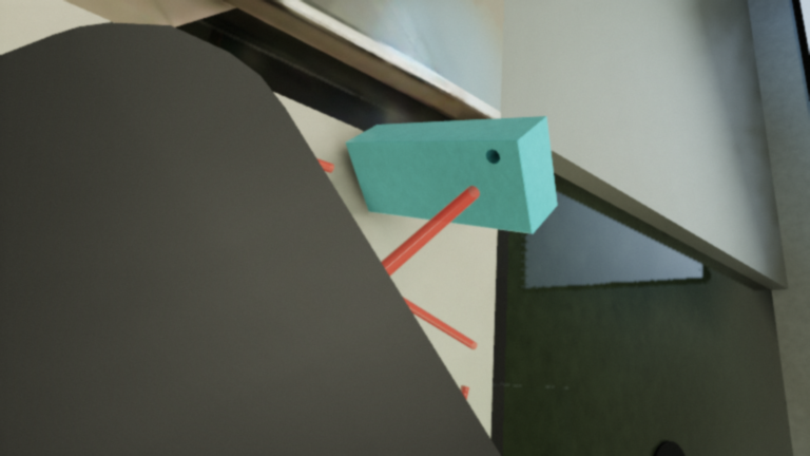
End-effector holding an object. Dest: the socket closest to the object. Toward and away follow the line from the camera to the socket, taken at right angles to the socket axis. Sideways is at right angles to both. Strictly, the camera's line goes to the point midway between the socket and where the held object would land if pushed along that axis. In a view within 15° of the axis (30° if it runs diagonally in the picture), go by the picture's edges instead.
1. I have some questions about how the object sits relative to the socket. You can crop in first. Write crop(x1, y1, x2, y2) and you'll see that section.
crop(400, 120, 550, 270)
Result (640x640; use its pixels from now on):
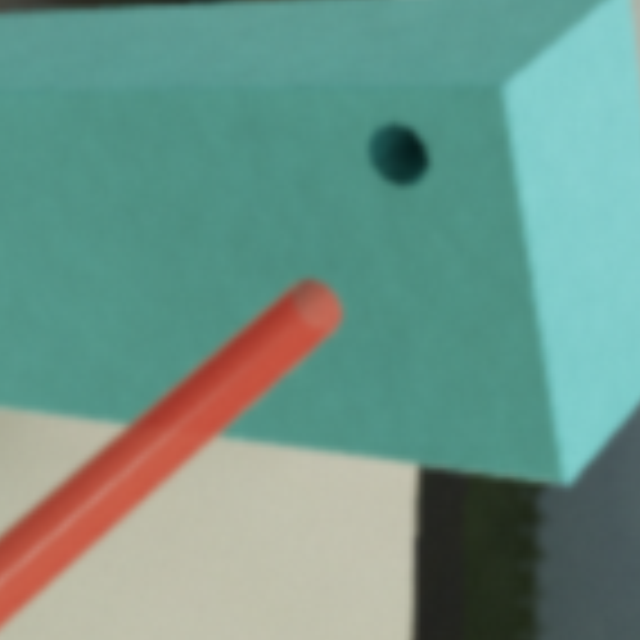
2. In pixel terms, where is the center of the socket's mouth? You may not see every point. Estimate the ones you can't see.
(398, 155)
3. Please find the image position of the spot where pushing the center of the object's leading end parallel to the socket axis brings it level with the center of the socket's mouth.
(457, 182)
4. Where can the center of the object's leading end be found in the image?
(316, 305)
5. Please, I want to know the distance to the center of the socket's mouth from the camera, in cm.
19.8 cm
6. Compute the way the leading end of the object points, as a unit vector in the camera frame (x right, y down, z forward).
[0.65, -0.54, 0.53]
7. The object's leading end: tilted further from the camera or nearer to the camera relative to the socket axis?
Nearer
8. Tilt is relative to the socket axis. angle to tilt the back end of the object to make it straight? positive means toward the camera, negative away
+5°
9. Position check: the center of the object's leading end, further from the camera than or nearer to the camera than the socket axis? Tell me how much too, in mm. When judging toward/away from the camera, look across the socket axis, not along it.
3.4 mm nearer
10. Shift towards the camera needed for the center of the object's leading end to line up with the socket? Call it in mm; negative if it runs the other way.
-3.4
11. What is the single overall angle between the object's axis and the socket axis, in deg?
5
